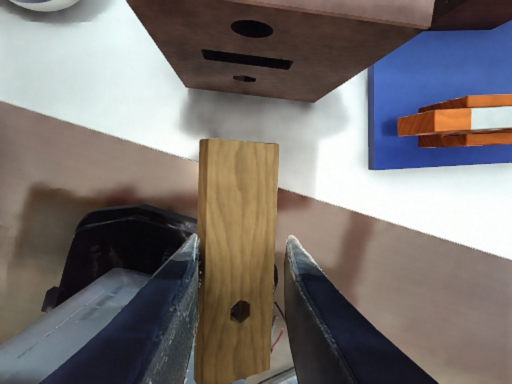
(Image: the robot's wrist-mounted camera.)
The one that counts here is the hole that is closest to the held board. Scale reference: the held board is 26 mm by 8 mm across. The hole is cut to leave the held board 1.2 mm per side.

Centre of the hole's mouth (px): x=247, y=60
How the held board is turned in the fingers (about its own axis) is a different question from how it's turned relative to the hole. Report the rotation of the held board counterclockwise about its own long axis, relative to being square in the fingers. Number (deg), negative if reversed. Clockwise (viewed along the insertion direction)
-27
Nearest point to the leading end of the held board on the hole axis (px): x=239, y=141
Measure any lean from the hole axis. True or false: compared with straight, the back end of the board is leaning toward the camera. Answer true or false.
true
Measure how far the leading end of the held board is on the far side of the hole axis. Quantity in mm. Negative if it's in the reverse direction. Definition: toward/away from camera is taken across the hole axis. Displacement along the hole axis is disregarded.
0.3
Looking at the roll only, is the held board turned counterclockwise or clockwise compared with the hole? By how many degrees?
26 degrees clockwise
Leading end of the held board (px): x=240, y=141
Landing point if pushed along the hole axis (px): x=248, y=60
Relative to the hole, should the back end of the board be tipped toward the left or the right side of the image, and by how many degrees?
Toward the left side, 4 degrees
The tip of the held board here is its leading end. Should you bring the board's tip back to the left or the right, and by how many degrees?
The right, 4°
